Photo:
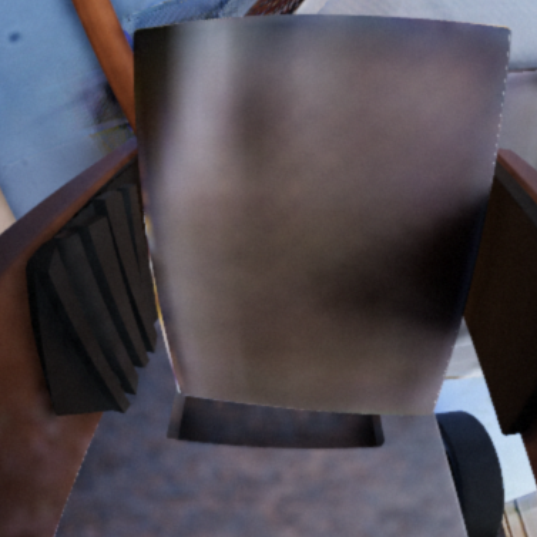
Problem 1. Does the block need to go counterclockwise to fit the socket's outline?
Yes
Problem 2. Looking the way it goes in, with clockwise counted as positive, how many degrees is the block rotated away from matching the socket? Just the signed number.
+5
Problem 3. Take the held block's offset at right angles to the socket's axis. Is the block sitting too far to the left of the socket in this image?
No
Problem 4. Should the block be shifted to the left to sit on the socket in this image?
Yes
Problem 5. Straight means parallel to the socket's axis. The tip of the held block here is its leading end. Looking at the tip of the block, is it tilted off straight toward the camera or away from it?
Toward
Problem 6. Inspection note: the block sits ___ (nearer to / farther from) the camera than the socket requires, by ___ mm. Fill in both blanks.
Nearer to, 7.7 mm
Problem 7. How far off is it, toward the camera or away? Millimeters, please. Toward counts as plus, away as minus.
+7.7 mm
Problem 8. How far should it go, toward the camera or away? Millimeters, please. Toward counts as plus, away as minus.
-7.7 mm
